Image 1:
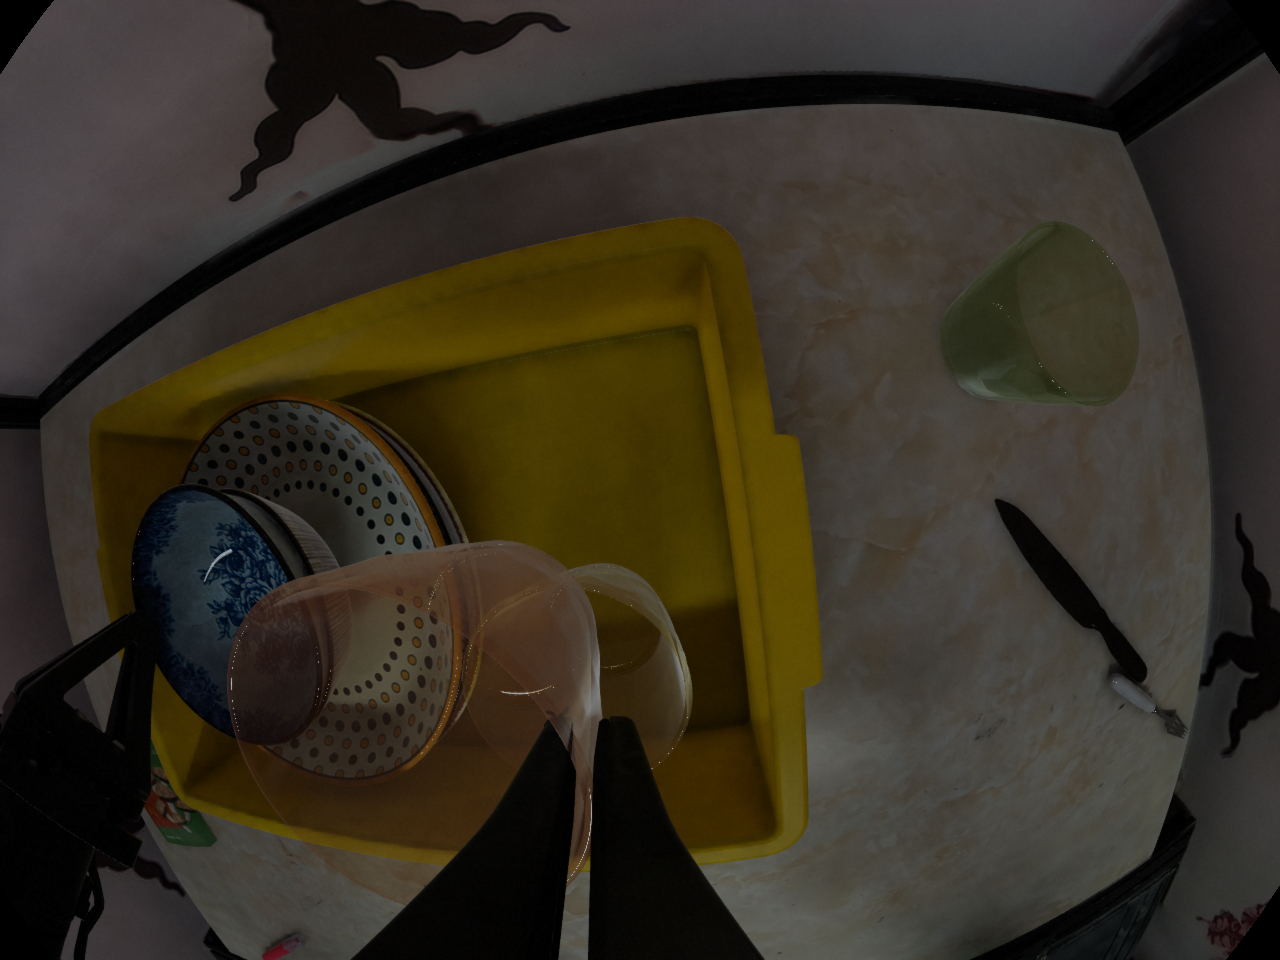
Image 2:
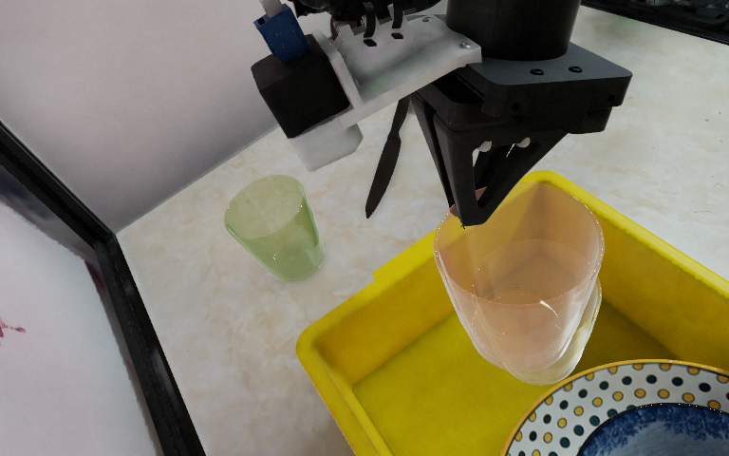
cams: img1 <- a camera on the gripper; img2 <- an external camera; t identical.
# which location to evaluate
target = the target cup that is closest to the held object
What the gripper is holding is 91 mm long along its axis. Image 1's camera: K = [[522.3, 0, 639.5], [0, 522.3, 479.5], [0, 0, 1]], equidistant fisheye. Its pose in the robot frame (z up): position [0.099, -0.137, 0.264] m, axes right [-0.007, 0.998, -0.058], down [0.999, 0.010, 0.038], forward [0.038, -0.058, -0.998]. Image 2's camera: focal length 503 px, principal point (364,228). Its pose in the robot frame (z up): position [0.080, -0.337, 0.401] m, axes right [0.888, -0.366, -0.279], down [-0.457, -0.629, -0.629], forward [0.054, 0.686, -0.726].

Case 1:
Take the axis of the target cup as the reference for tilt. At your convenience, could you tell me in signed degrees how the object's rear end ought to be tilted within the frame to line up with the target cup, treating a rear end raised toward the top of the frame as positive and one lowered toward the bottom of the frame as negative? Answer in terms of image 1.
+3°

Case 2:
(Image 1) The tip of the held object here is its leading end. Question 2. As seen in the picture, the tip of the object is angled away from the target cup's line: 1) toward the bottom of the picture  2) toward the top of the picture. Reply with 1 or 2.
2

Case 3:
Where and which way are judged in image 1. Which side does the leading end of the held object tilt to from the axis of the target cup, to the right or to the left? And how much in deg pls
0°

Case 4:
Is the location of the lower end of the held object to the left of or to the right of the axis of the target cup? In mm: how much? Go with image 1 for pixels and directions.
21 mm left

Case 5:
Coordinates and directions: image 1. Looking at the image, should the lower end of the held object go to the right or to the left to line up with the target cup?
Right

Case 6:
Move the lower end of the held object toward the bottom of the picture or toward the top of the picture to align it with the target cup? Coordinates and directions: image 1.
Down

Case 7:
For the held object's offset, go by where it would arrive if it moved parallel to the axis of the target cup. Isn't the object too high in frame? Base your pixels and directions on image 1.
Yes
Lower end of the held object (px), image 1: (508,627)
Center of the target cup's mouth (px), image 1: (572,696)
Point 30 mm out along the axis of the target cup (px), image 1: (555,737)
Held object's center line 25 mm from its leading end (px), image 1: (484,655)
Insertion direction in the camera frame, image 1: [0.06, -0.04, 1.00]
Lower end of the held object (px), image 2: (518,328)
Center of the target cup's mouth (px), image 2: (533,287)
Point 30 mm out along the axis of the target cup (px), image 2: (531,262)
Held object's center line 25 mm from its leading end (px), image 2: (517,307)
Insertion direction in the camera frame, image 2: [0.28, 0.63, 0.73]
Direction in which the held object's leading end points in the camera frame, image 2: [0.24, 0.65, 0.72]
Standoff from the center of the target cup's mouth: 2 mm
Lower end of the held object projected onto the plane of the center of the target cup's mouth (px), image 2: (518,330)
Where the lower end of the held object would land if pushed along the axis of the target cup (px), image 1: (510,625)
